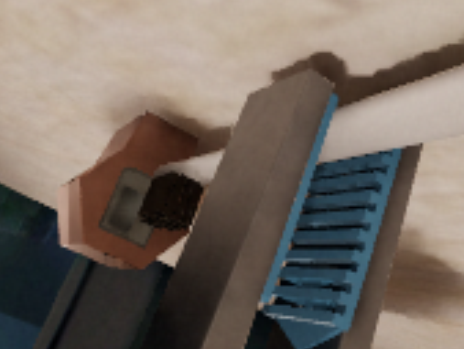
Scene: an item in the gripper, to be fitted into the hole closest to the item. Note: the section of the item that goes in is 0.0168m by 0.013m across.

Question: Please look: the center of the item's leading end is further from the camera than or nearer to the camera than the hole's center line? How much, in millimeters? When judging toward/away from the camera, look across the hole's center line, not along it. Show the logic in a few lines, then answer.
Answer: Leading end at (157, 201), hole at (136, 206)
Gap along the axis ≈ 19.7 mm
Pushed straight in, it lands at (140, 205)
Its miss has a component of 4.4 px further from the camera
Scale that way ≈ 2.92 px/mm
Offset = 4.4 / 2.92 = 1.5 mm
=> further, 1.5 mm
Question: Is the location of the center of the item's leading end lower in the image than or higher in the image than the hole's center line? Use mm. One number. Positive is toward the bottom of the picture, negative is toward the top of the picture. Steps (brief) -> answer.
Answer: Leading end at (157, 201), hole at (136, 206)
Gap along the axis ≈ 19.7 mm
Pushed straight in, it lands at (140, 205)
Its miss has a component of 0.1 px toward the top of the picture
Scale that way ≈ 2.99 px/mm
Offset = 0.1 / 2.99 = 0.0 mm
=> 0.0
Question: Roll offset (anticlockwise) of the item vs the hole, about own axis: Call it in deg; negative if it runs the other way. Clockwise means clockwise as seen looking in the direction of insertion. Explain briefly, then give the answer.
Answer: Across its leading end, its midline runs from (148, 225) to (166, 177)
Matched to the hole, that would run from (147, 225) to (167, 178)
So it's rolled about 2° anticlockwise
=> 2
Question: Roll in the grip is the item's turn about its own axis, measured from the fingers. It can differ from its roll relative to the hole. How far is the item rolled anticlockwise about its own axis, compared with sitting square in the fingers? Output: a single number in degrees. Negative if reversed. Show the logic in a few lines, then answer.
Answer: Across its leading end, its midline runs from (148, 225) to (166, 177)
Square in the fingers, that would run from (147, 225) to (167, 178)
So it's rolled about 0°
=> 0
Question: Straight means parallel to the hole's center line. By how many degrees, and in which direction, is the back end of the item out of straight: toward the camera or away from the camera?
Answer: 7°, away from the camera
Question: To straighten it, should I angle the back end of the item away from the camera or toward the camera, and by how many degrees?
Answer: Toward the camera, 7 degrees
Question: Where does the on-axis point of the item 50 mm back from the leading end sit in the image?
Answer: (240, 179)
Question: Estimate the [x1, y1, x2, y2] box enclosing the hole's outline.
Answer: [99, 167, 170, 245]
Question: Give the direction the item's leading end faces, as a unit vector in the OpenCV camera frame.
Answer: [-0.51, 0.16, 0.84]
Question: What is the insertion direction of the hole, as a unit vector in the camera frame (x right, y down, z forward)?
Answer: [-0.41, 0.12, 0.90]
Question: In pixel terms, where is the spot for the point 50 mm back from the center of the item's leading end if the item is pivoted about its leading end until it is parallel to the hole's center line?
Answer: (218, 188)
